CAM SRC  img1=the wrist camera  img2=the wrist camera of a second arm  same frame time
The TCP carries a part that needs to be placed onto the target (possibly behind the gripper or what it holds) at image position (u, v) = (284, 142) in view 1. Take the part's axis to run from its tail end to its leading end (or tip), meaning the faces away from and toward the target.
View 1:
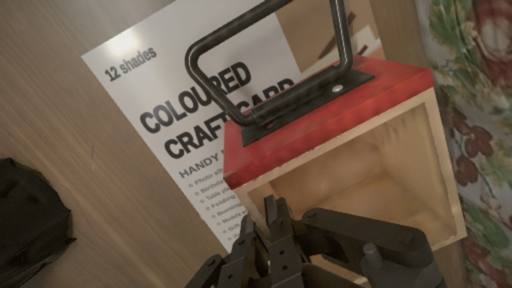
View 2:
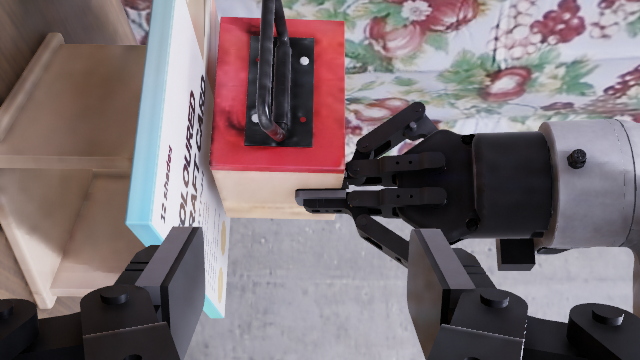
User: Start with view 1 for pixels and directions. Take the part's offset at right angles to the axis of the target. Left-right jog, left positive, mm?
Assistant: 25.4 mm

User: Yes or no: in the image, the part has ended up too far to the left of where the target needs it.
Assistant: No

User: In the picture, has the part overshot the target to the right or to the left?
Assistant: It has overshot to the right.

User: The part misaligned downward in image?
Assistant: Yes
